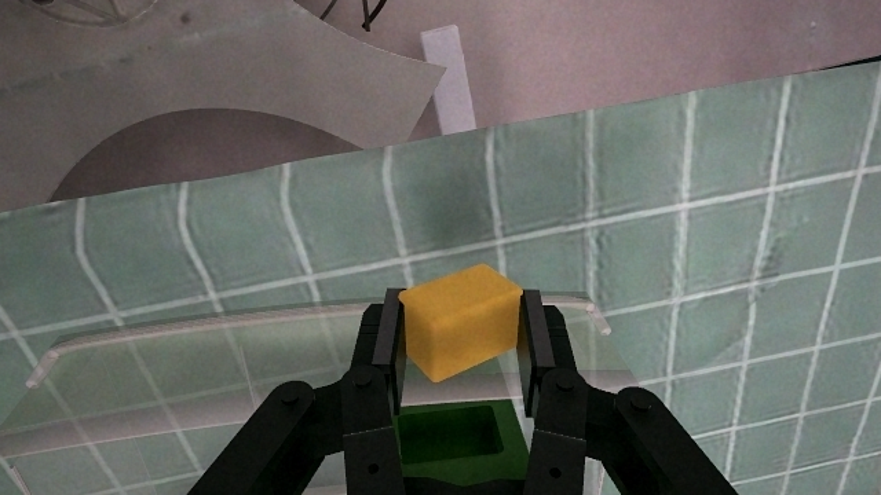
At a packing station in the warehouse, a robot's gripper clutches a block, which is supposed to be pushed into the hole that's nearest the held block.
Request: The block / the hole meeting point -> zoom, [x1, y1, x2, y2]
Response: [340, 195, 640, 495]
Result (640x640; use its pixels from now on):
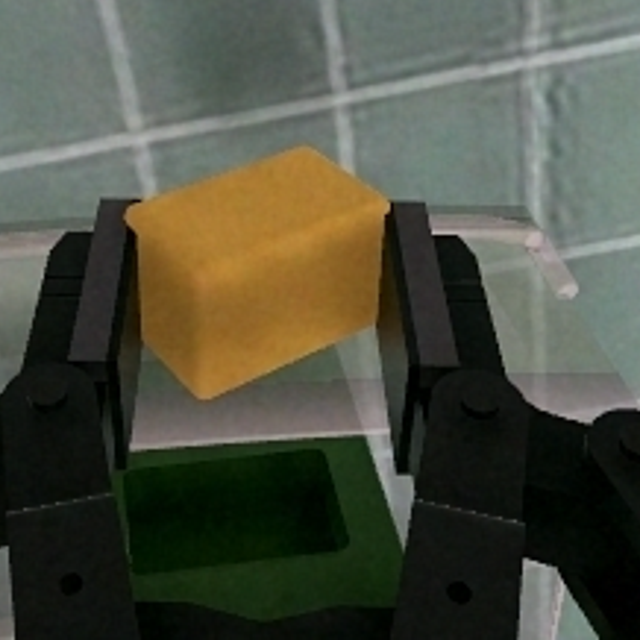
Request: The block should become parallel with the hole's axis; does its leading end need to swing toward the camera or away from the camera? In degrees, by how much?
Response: Away, 0.6 degrees
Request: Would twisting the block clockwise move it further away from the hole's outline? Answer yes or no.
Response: No
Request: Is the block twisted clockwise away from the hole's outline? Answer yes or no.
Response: No
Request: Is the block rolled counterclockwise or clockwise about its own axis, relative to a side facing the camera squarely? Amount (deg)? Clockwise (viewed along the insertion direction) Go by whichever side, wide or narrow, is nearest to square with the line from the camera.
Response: Counterclockwise, 35.4 degrees
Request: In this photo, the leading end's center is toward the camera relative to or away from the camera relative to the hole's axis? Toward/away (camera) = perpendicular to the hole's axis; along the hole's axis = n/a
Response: Away
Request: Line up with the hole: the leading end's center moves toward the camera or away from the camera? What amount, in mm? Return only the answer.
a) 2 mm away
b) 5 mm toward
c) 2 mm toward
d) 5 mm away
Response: b
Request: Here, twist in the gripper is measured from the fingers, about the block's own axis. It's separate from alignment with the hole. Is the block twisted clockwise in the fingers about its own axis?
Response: No
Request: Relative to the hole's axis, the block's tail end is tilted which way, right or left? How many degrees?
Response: Right, 1.3 degrees
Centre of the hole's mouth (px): (232, 507)
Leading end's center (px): (256, 326)
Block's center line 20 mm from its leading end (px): (258, 223)
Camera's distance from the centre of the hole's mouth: 21.0 cm
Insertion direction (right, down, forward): [0.03, 0.88, 0.47]
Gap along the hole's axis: 35 mm
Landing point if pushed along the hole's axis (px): (259, 485)
